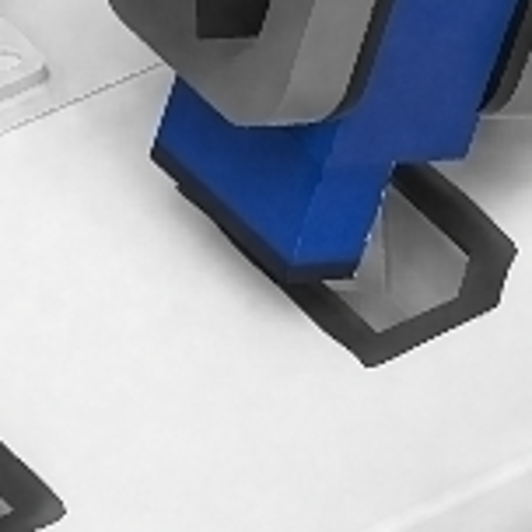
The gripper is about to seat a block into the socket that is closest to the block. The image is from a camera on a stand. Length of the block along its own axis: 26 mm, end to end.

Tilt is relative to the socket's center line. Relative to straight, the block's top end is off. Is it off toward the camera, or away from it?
away
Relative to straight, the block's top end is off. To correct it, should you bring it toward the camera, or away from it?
toward
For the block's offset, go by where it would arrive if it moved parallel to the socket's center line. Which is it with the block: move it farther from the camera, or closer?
Move it farther from the camera, 4 mm.
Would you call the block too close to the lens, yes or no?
Yes
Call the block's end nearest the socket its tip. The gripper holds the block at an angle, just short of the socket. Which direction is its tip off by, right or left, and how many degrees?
Left, 20 degrees
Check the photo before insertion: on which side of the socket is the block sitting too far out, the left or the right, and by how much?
The left, 7 mm
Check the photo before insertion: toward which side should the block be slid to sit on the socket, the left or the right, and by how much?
The right, 7 mm
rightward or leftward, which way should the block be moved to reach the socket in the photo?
rightward
